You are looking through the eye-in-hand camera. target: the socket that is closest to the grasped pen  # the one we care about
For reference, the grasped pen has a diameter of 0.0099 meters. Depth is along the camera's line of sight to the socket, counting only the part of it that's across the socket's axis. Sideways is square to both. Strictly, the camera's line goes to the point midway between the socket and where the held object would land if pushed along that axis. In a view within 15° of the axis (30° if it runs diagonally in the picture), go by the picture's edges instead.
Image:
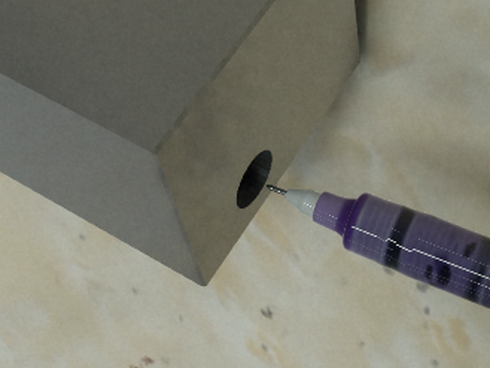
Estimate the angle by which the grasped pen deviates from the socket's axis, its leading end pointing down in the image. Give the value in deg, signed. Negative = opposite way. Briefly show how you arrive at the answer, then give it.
Leading end at (266, 185)
30 mm back along its center line: (447, 256)
If it were straight, that would be at (437, 273)
The difference has a component of 20.3 px up in the image
At about 6.86 px/mm, that's 20.3 / 6.86 = 3.0 mm
Its back end leans asin(3.0 / 30) = 6° that way, so its leading end points down in the image
Answer: 6
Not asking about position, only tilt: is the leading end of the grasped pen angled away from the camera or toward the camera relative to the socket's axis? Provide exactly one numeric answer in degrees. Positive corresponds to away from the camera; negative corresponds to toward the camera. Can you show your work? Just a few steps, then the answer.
If it were straight, the grasped pen would be seen about 70° from end-on
It's seen about 76° from end-on
Its back end leans 76 - 70 = 6° away from the camera, so its leading end points toward the camera
Answer: -6
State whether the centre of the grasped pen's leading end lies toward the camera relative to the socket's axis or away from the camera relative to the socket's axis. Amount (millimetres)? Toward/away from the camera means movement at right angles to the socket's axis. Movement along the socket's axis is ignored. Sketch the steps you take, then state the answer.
Leading end at (266, 185), socket at (254, 179)
Gap along the axis ≈ 5.5 mm
Pushed straight in, it lands at (237, 170)
Its miss has a component of 19.1 px toward the camera
Scale that way ≈ 2.27 px/mm
Offset = 19.1 / 2.27 = 8.4 mm
Answer: 8.4 mm toward
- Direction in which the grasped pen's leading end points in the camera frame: [-0.92, -0.30, 0.26]
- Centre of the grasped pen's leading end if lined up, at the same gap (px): (282, 193)
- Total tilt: 9°
